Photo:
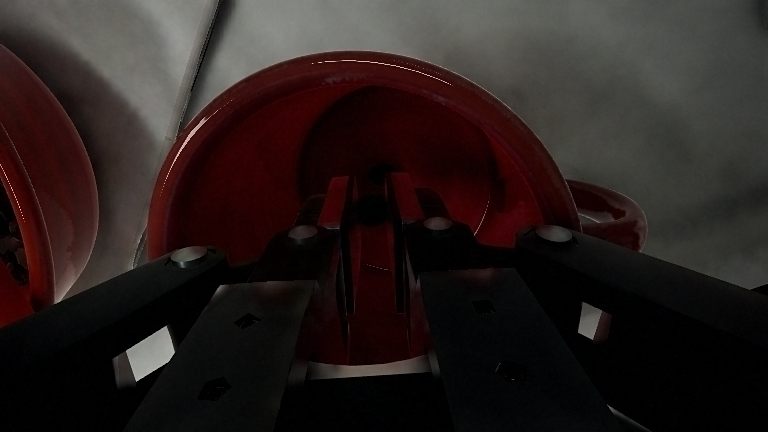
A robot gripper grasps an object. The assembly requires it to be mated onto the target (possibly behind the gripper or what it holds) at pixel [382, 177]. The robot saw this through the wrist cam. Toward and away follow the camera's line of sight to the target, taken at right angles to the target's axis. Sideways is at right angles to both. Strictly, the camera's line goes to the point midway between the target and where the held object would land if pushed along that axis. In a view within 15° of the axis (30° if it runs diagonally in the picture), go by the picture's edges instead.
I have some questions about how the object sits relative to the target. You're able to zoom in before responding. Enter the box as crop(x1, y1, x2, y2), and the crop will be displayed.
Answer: crop(340, 150, 440, 250)
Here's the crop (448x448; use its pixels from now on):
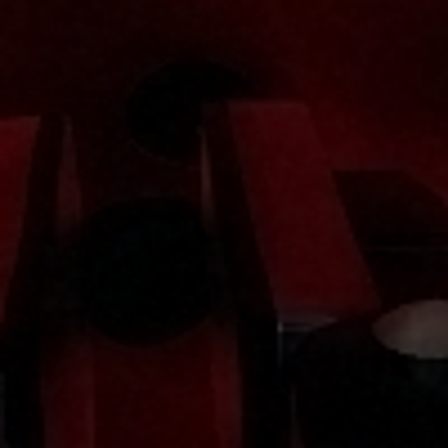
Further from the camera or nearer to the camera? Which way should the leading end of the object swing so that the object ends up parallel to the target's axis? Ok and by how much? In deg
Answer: Nearer, 11.0°
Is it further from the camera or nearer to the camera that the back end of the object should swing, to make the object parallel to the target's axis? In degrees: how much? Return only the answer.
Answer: Further, 11.0°
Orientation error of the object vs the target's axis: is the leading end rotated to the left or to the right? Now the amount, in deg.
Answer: Left, 0.3°
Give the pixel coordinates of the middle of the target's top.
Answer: [189, 121]
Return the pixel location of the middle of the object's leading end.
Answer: [150, 261]
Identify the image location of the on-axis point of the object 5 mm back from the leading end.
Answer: [144, 274]
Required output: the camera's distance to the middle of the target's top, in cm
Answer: 15.1 cm
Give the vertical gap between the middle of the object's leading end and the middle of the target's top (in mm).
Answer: 34 mm
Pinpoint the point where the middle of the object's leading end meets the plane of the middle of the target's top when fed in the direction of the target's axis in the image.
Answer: [217, 124]
